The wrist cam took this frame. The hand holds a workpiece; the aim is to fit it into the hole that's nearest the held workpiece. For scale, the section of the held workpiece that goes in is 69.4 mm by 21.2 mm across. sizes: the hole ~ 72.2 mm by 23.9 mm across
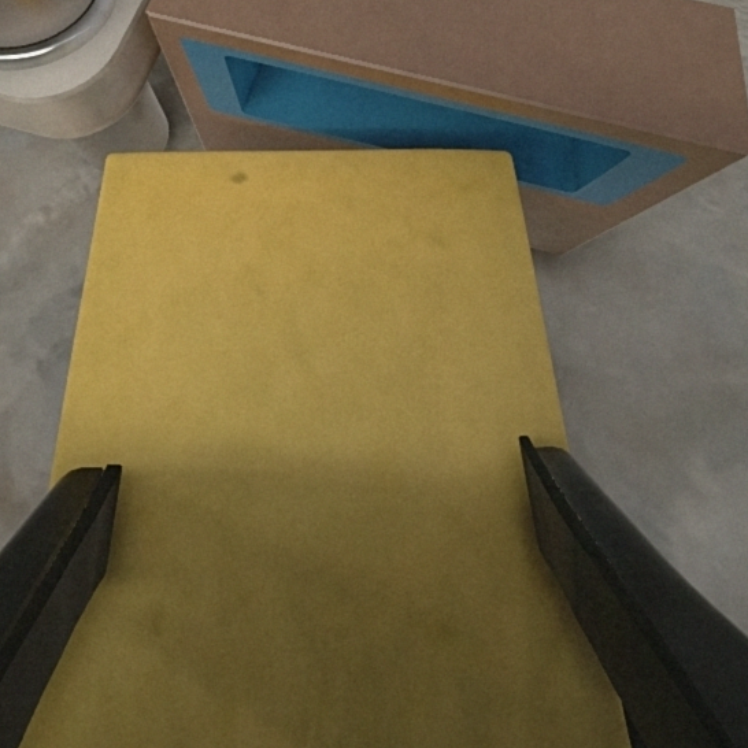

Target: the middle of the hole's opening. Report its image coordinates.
(411, 129)

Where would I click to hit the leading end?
(311, 169)

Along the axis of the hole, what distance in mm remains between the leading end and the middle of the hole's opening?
11.7 mm

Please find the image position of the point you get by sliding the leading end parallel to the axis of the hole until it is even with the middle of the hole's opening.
(327, 114)

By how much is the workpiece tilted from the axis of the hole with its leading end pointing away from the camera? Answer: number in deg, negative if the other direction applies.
+1

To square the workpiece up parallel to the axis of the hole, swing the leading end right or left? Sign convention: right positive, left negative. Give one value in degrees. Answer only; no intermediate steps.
+16

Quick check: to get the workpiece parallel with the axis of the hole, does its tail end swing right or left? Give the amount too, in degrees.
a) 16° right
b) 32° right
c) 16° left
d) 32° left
c

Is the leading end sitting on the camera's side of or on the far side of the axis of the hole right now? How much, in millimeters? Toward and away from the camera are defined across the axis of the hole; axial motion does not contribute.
far side, 2.4 mm

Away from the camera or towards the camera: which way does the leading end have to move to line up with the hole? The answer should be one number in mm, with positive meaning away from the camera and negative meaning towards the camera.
-2.4
